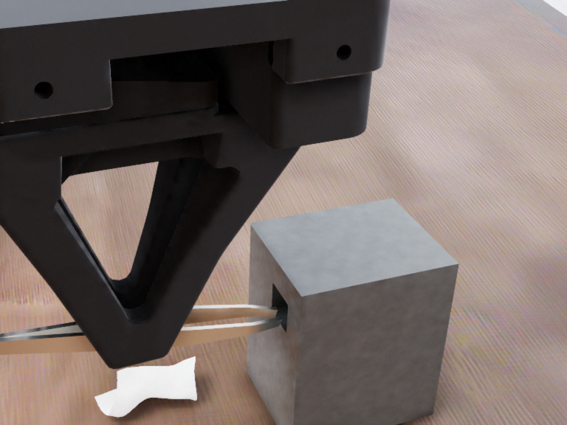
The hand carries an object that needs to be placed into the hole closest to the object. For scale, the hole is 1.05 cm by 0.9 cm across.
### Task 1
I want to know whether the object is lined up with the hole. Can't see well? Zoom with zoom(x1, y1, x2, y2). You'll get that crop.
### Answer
zoom(140, 220, 320, 400)
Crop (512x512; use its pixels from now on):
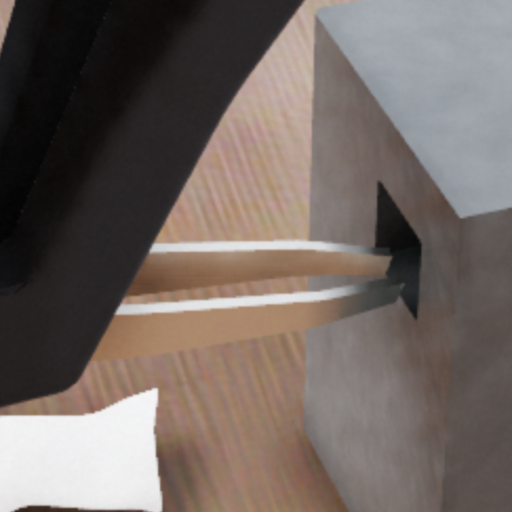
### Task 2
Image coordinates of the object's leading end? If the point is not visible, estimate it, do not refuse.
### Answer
[392, 275]
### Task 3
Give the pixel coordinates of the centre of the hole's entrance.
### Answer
[397, 249]
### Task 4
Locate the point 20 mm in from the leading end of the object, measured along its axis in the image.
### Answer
[185, 296]
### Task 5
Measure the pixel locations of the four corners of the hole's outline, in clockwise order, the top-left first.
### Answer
[378, 178], [421, 242], [417, 322], [374, 256]
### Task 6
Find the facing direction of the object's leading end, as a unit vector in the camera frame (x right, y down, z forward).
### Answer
[0.90, -0.04, 0.43]
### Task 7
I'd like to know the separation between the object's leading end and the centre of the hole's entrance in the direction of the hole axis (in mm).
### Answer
1.4 mm
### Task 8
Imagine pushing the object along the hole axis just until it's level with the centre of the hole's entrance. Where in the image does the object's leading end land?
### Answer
[406, 272]
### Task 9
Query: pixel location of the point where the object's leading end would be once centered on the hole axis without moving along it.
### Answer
[383, 252]
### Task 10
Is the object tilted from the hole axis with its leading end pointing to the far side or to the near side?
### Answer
Far side
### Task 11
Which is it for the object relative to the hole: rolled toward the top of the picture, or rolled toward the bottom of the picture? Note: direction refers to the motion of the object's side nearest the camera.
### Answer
Down
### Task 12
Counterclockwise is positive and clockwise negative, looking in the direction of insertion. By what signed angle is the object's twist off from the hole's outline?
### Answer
-14°
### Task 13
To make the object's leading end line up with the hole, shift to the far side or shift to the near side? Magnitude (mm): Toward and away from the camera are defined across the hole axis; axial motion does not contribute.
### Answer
Far side, 1.2 mm
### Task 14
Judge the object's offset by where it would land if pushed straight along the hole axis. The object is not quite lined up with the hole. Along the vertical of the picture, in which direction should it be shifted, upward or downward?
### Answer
Upward
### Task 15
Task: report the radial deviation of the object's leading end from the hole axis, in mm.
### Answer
2.4 mm
